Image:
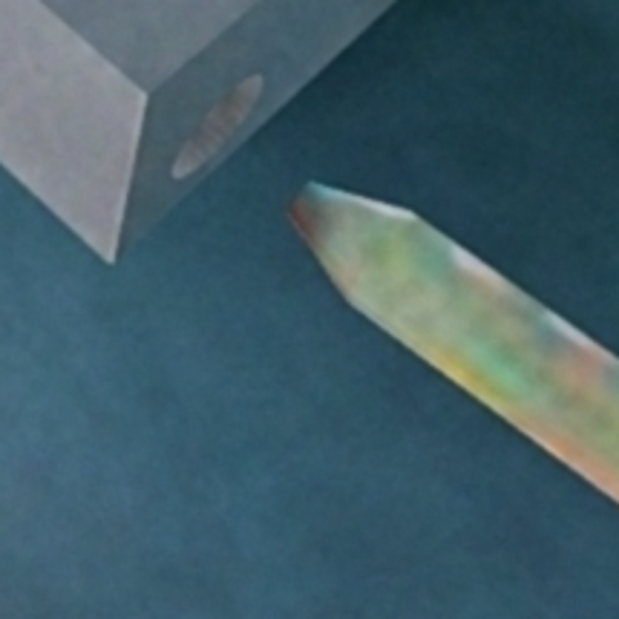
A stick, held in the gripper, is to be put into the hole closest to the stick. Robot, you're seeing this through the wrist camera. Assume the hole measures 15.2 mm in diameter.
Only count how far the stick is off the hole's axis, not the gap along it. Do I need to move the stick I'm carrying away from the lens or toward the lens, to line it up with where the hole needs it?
I need to move it away from the lens.
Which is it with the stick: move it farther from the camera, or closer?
Move it farther from the camera, 4 mm.
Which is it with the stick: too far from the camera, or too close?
Too close to the camera, 4 mm.
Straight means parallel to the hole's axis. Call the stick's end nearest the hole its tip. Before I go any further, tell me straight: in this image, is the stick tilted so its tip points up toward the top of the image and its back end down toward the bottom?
No
